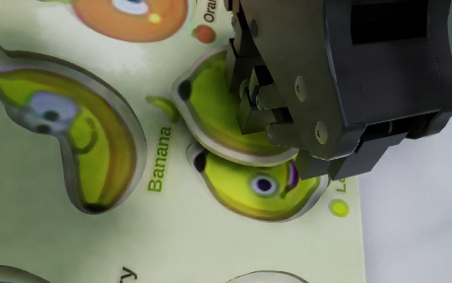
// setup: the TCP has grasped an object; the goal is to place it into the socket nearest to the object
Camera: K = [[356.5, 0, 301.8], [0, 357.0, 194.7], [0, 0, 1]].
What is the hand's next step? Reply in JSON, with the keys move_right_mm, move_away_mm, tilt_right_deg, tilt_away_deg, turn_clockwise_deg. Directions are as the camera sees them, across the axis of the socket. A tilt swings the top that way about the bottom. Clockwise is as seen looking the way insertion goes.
{"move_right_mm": 13.2, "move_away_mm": -13.6, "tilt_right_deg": 1, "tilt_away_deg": 9, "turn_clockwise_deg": 0}
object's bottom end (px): x=252, y=106
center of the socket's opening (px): x=264, y=162
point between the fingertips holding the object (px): x=255, y=101
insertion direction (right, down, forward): [-0.35, 0.37, 0.86]
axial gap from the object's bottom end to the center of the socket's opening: 11.2 mm
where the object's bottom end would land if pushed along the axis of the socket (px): x=246, y=122
